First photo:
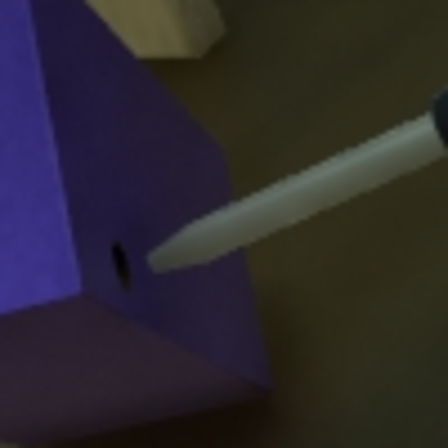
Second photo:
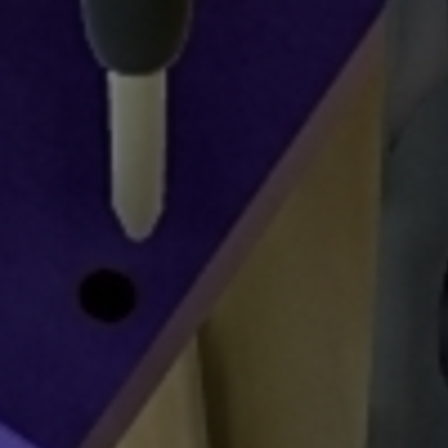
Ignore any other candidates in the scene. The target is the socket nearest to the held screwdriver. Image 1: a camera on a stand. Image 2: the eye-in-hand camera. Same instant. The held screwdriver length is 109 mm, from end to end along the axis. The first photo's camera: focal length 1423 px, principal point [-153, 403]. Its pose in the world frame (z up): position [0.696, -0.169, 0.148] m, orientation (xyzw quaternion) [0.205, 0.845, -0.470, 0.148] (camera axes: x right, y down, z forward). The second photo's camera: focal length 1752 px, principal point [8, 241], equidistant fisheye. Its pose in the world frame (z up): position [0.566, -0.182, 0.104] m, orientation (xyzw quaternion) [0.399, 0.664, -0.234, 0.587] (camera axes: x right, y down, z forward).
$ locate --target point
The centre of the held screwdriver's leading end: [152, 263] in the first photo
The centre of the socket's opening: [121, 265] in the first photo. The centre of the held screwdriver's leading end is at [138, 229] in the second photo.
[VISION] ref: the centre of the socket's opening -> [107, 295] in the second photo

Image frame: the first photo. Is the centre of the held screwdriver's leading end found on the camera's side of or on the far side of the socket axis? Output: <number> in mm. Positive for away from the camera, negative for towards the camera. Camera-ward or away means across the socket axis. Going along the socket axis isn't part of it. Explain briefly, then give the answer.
The first photo: leading end at [152, 263], socket at [121, 265]
The second photo: leading end at [138, 229], socket at [107, 295]
Let g be the gap along the axis, d the offset away from the first photo's camera, and s the offset downward in the first photo
s ≈ 0.7 mm
In the first photo it looks 3.4 mm out along the axis: 0.97 g + 0.25 d = 3.4
In the second photo it looks 7.1 mm out along the axis: 0.46 g + 0.89 d + 0.01 s = 7.1
Solving: g = 1.7 mm, d = 7.1 mm
=> 7.1
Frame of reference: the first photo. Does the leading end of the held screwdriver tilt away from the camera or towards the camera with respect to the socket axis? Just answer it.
Away
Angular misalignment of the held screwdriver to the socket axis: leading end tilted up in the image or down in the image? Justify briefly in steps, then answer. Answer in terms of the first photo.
Leading end at [152, 263]
30 mm back along its center line: [402, 150]
If it were straight, that would be at [418, 191]
The difference has a component of 44.1 px up in the image
At about 9.29 px/mm, that's 44.1 / 9.29 = 4.7 mm
Its rear end leans asin(4.7 / 30) = 9° that way, so its leading end points down in the image
=> Down
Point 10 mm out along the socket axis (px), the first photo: [208, 242]
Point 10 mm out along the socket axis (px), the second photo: [124, 248]
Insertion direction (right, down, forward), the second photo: [-0.11, 0.46, 0.88]
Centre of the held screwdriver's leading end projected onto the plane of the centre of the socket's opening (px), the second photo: [135, 237]
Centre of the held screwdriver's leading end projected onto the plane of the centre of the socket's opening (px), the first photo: [137, 267]
